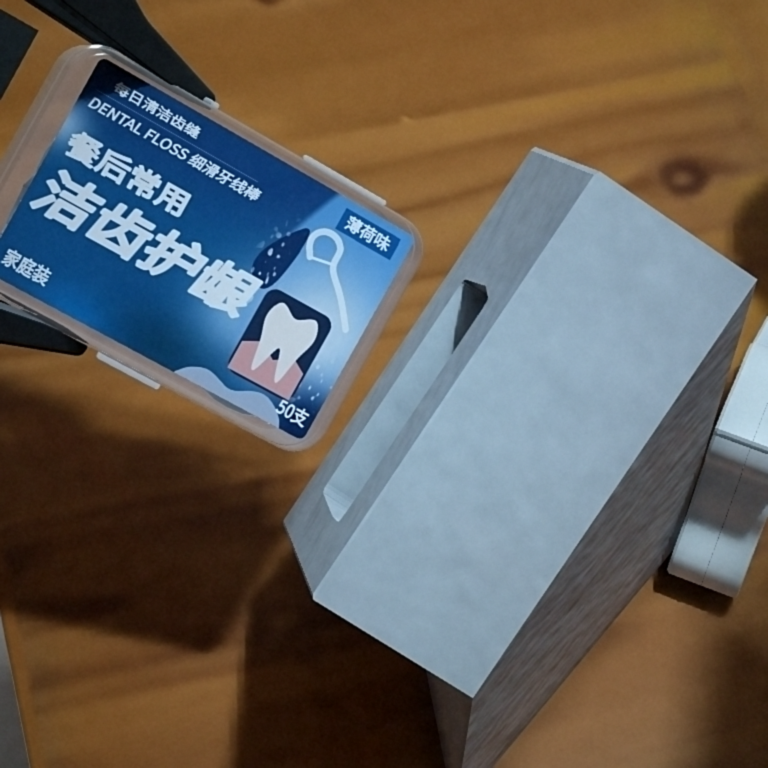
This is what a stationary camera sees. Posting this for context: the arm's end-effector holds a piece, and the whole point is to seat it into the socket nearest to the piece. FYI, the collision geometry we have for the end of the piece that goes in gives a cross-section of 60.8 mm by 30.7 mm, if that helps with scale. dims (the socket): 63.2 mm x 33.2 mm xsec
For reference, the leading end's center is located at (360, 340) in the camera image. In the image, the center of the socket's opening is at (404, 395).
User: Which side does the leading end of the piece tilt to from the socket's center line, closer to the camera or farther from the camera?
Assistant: farther
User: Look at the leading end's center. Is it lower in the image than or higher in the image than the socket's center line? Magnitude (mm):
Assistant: higher, 5.2 mm
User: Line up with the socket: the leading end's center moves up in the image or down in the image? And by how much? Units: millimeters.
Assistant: down, 5.2 mm
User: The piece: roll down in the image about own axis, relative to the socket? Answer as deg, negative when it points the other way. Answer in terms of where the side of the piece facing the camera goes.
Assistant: -4
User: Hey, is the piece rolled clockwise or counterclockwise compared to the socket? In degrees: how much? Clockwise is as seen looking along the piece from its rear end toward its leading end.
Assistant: counterclockwise, 4°
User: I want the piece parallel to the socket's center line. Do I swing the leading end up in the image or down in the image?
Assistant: down
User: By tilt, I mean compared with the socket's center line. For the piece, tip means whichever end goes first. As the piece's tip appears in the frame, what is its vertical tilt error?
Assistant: Tip tilted up
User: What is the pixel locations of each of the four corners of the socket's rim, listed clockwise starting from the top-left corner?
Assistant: (467, 273), (493, 292), (337, 525), (321, 492)
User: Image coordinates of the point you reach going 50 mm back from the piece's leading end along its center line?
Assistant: (172, 238)
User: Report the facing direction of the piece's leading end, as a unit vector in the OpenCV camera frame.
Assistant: [0.84, 0.45, 0.30]
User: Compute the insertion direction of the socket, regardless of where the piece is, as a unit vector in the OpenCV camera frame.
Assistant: [0.82, 0.53, 0.21]
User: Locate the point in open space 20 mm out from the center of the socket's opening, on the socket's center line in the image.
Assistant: (332, 349)
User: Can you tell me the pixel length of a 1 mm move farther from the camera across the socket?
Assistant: 1.0
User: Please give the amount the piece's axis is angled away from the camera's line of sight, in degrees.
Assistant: 73°
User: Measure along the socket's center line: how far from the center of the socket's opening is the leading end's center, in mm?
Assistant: 15.5 mm
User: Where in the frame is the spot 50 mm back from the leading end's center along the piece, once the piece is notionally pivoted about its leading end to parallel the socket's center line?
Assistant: (178, 222)
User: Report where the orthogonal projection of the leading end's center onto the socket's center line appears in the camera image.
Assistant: (349, 360)
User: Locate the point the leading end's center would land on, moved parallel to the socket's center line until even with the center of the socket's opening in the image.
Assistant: (415, 376)
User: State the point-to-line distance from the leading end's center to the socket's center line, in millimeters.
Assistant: 5.3 mm
